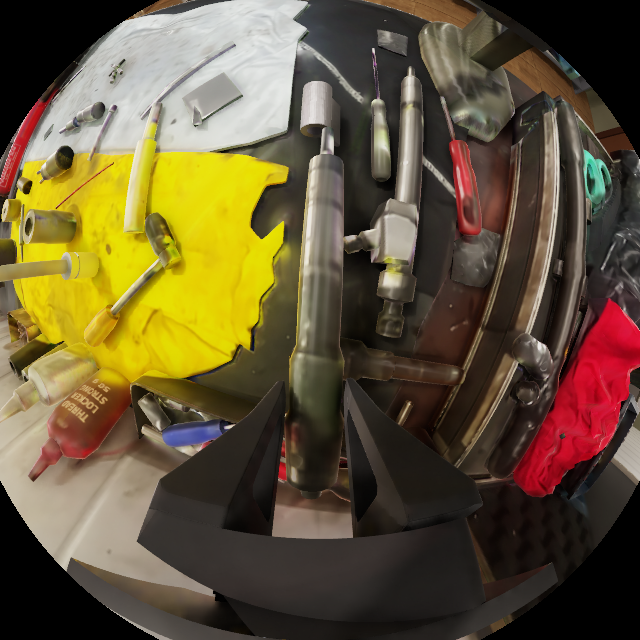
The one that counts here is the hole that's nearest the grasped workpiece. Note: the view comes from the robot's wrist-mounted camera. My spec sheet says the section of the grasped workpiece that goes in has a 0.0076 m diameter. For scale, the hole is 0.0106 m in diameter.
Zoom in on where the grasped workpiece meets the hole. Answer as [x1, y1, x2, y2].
[290, 110, 390, 210]
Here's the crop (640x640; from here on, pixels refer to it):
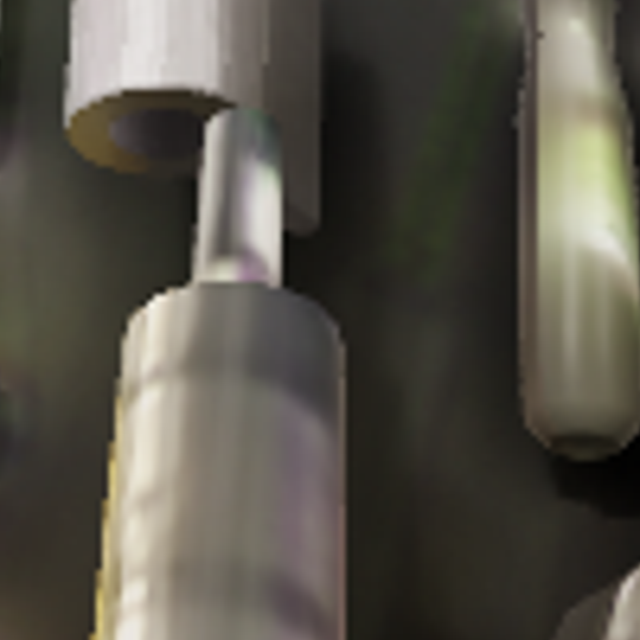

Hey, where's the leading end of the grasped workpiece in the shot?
[243, 128]

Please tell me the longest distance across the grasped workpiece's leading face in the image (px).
75

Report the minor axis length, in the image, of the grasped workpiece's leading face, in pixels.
48

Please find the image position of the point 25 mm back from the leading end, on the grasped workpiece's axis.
[235, 315]

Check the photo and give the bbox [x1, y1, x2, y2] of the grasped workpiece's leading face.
[206, 104, 281, 152]

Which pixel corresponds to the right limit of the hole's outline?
[219, 135]

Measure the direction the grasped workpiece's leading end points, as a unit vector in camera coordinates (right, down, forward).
[0.04, -1.00, 0.02]

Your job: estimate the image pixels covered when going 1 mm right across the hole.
10.3

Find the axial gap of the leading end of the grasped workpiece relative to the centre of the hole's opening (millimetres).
1.6

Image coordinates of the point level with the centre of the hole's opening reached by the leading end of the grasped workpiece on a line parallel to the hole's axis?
[244, 116]

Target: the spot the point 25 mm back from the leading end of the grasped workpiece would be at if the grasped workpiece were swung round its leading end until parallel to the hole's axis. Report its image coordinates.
[236, 349]

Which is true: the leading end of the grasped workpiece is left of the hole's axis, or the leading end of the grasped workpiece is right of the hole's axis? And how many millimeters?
7.6 mm right

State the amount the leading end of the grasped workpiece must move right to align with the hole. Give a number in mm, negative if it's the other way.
-7.6

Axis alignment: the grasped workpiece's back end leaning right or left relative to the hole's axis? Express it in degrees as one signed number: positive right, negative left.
-1

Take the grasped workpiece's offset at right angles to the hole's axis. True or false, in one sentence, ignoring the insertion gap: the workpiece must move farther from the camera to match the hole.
True, it must move farther from the camera.

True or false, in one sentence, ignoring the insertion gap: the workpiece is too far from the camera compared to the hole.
False, it is not too far from the camera.

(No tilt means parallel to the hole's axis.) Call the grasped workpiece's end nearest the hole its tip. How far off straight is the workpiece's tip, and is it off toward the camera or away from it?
15°, away from the camera

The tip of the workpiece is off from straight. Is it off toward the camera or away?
away
